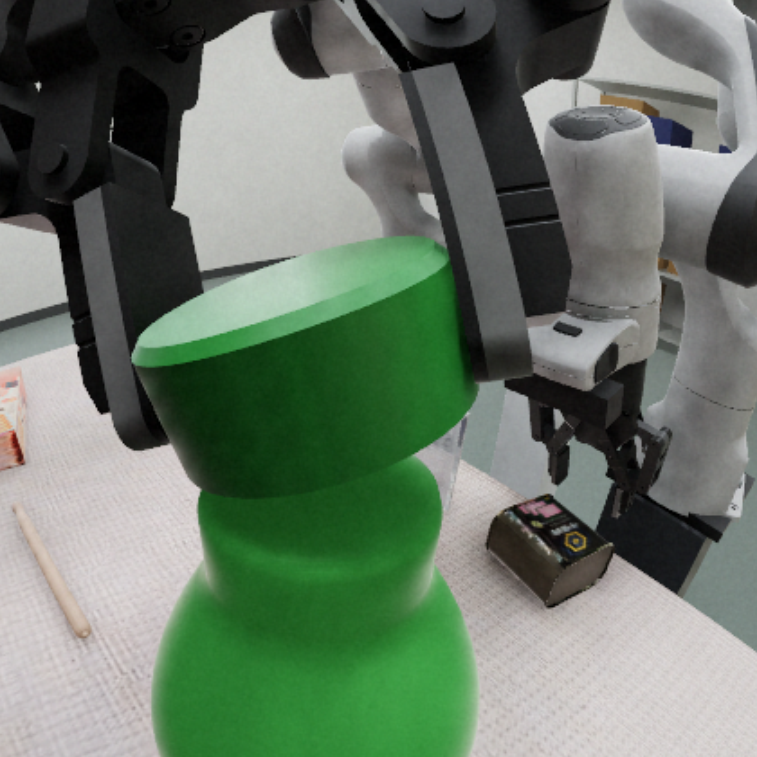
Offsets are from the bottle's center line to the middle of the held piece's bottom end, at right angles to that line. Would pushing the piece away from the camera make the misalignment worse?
Yes

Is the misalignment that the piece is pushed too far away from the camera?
Yes

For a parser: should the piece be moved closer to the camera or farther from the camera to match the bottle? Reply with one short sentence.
It should be moved closer to the camera.

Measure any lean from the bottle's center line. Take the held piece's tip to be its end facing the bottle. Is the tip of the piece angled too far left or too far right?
Too far right

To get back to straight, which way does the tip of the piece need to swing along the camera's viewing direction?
Away from the camera

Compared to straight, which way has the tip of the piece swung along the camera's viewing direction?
Toward the camera
